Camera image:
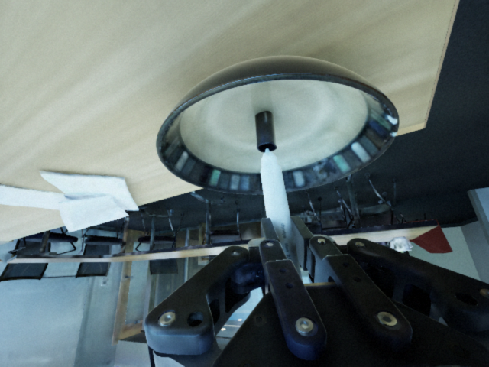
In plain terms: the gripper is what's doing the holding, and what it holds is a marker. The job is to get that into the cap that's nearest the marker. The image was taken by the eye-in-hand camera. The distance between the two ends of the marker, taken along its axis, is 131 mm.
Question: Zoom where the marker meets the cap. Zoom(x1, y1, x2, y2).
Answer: zoom(220, 110, 320, 210)
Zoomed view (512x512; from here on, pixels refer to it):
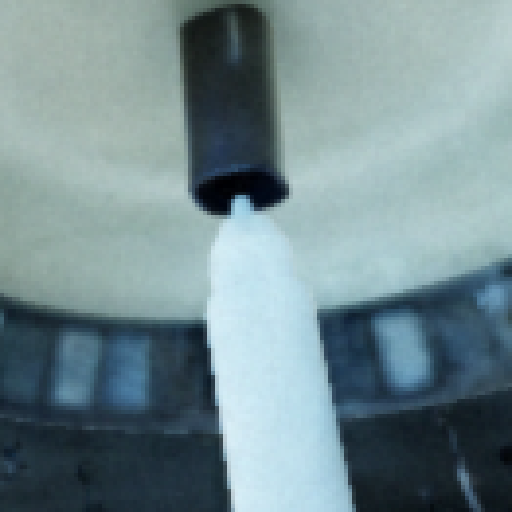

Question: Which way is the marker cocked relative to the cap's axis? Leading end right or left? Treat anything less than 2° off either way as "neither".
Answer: left

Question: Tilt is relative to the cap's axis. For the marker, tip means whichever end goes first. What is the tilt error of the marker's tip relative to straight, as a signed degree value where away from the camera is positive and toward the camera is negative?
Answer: +12°

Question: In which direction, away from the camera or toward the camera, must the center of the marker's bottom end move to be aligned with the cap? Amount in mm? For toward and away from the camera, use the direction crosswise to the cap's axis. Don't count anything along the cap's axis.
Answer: 1.6 mm away

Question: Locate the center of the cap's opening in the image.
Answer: (239, 192)

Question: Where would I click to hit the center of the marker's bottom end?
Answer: (240, 200)

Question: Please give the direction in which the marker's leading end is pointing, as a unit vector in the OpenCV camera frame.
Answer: [-0.07, -0.84, 0.54]

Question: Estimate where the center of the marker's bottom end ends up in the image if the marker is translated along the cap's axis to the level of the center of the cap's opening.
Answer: (239, 187)
